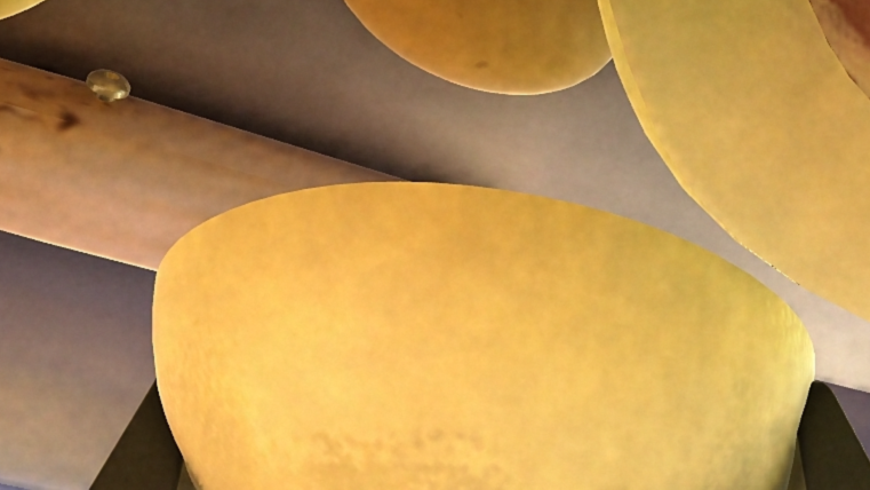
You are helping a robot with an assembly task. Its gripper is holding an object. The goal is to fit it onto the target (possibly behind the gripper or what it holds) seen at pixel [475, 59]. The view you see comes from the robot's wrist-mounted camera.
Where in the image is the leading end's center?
x=494, y=345
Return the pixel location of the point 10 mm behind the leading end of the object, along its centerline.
x=489, y=436
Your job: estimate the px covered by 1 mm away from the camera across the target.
4.9
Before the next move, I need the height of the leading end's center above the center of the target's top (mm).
35.9 mm
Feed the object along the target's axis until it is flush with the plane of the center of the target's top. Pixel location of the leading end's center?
x=517, y=63
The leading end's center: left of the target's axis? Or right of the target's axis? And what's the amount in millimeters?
right, 5.0 mm
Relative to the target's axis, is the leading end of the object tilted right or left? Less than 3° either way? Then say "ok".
ok
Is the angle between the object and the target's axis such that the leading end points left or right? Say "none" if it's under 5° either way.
none
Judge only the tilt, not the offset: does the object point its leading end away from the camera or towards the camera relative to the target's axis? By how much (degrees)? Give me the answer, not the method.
away, 3°
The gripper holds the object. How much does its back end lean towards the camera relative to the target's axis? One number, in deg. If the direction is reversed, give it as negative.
3
